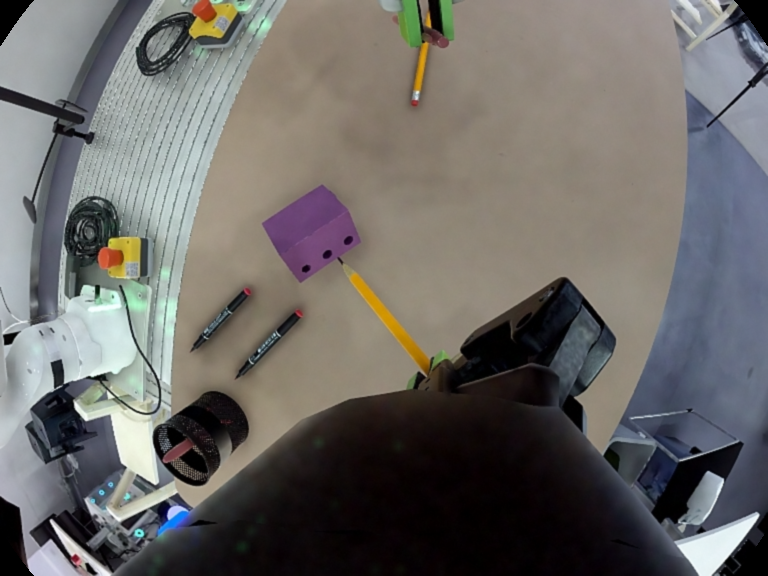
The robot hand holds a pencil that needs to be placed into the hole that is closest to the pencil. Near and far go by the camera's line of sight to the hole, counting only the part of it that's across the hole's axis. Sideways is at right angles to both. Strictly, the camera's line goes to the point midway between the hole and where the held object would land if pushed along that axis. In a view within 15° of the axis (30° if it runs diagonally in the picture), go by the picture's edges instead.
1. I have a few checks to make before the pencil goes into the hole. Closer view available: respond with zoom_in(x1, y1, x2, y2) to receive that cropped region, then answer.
zoom_in(280, 210, 380, 310)
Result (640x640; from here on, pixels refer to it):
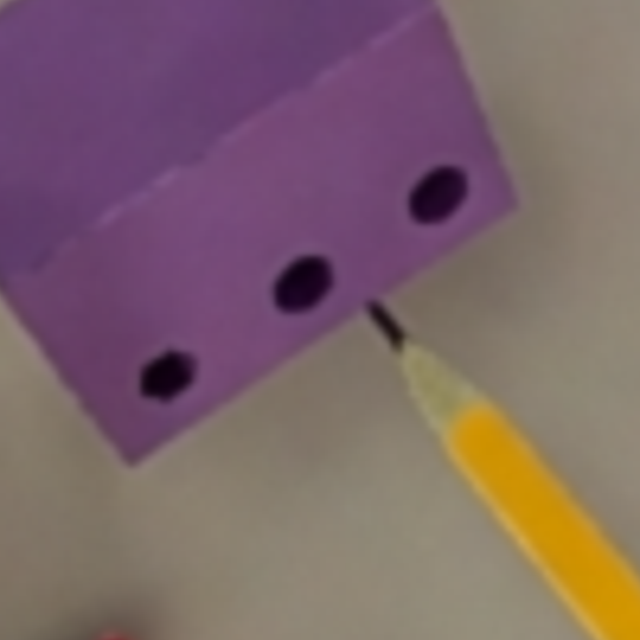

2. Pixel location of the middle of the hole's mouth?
(304, 284)

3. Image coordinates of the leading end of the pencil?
(370, 303)

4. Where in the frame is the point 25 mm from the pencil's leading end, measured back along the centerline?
(469, 426)

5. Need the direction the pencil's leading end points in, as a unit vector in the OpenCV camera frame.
[-0.55, -0.62, 0.56]

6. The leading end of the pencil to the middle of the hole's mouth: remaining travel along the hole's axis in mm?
11.2 mm

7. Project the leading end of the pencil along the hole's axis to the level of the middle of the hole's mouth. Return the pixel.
(329, 252)

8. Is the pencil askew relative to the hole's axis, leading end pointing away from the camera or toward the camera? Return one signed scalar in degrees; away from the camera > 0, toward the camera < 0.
1
